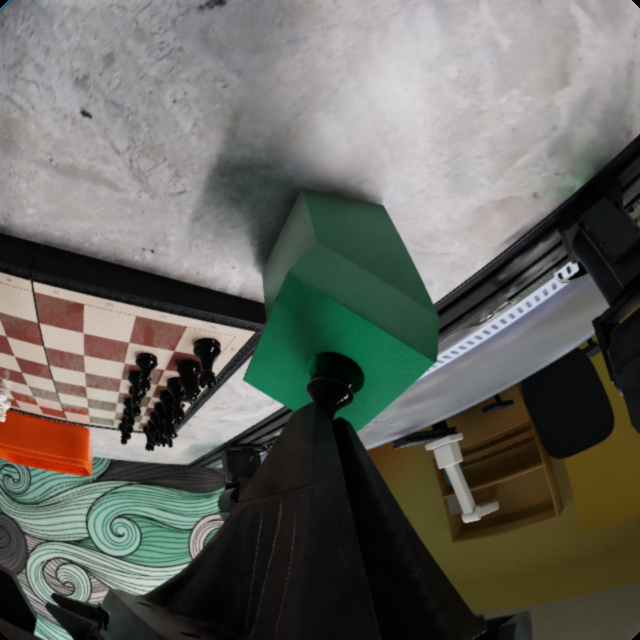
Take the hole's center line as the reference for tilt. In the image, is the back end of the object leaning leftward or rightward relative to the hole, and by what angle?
Rightward, 7°
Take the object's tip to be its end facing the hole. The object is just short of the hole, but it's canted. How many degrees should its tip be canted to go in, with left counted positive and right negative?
-7°
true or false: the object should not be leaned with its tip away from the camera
false
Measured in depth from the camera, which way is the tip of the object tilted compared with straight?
Toward the camera
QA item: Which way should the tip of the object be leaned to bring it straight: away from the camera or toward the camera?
The tip should be leaned 15° away from the camera.
